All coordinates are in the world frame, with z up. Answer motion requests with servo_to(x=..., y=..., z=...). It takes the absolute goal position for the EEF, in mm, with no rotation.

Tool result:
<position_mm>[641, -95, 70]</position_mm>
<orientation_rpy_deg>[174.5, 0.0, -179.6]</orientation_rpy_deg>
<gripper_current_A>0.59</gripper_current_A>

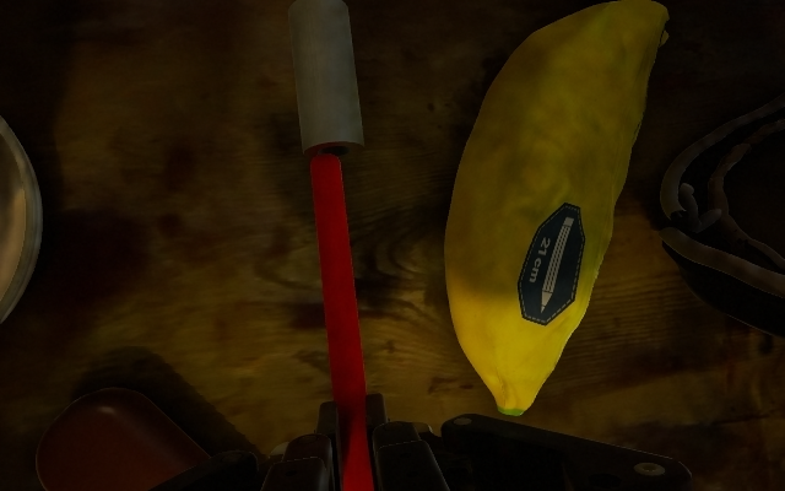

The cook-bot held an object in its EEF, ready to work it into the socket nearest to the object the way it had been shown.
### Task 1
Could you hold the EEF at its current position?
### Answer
servo_to(x=641, y=-95, z=70)
